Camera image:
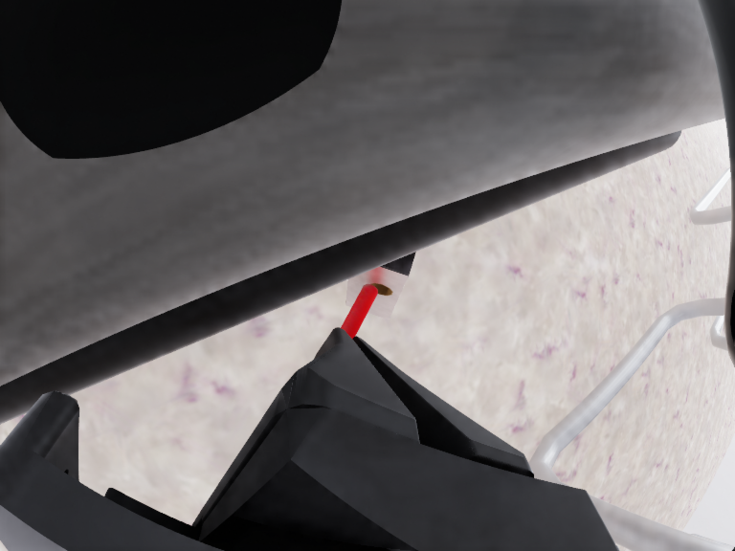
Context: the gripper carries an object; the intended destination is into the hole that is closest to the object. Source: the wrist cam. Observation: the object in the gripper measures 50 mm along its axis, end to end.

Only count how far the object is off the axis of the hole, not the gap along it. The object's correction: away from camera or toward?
Away from the camera.

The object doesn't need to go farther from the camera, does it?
Yes, it does.

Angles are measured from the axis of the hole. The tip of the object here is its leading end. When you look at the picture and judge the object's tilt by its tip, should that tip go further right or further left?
The tip should go further left.

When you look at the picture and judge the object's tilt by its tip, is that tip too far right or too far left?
The tip is too far right.

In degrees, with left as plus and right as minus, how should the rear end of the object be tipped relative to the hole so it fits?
-9°

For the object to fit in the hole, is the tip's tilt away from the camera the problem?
No

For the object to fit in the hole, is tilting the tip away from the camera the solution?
Yes

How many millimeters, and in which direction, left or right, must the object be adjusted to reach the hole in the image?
3 mm, right
